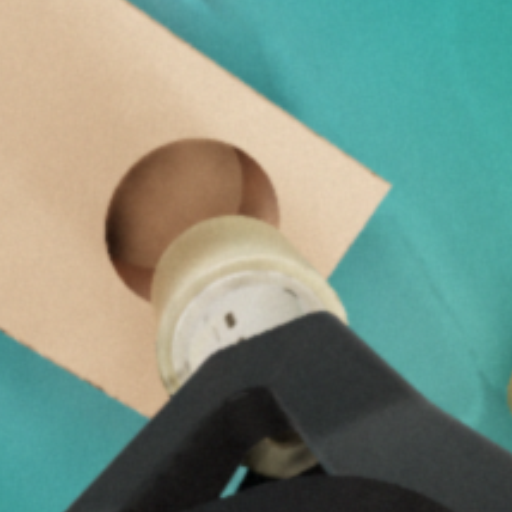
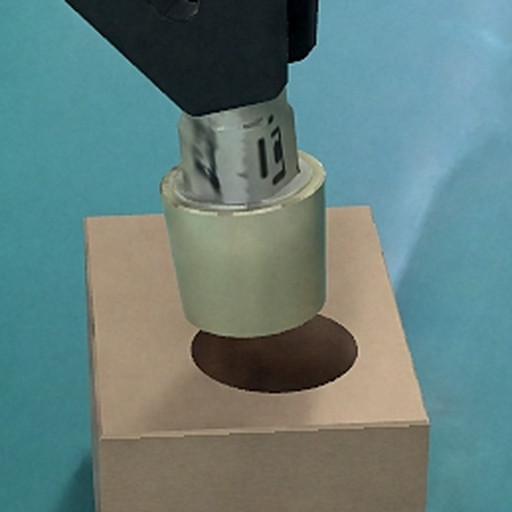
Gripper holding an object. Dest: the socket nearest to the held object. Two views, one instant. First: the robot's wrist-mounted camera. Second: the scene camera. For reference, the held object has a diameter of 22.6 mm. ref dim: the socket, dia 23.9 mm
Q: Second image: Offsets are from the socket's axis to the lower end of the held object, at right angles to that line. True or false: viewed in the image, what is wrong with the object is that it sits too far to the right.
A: False
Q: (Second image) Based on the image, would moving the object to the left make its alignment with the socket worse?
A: Yes
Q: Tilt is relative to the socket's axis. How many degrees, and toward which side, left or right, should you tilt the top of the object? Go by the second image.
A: 5 degrees, right
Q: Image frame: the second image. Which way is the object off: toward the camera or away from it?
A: Toward the camera, 5.3 mm.
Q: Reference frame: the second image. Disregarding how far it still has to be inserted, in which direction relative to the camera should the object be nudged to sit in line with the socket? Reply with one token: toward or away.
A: away
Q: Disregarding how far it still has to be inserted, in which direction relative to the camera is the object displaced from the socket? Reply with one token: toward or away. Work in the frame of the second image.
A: toward
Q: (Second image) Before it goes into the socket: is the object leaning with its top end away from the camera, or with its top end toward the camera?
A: away
